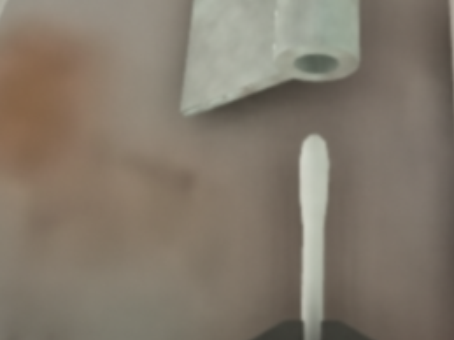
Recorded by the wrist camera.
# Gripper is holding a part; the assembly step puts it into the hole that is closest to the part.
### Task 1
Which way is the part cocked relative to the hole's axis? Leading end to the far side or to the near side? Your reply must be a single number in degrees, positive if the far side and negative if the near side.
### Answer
-8

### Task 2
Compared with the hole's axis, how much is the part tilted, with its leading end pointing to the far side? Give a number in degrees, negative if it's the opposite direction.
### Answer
-8

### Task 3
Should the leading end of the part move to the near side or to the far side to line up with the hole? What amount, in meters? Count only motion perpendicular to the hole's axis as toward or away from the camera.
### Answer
0.0034 m to the near side

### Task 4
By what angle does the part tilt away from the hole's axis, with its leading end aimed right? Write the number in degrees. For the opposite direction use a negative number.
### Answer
0

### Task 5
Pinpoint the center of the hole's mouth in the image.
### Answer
(316, 64)

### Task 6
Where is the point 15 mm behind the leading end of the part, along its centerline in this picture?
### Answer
(313, 242)

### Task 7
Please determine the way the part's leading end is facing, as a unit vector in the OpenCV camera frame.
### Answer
[0.00, -0.95, 0.32]

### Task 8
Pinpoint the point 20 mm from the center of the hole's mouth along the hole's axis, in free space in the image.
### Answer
(313, 199)

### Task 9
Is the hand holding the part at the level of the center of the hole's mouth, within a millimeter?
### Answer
no

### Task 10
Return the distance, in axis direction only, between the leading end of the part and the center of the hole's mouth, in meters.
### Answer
0.0099

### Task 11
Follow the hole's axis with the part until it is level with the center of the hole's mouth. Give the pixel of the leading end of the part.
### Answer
(315, 73)
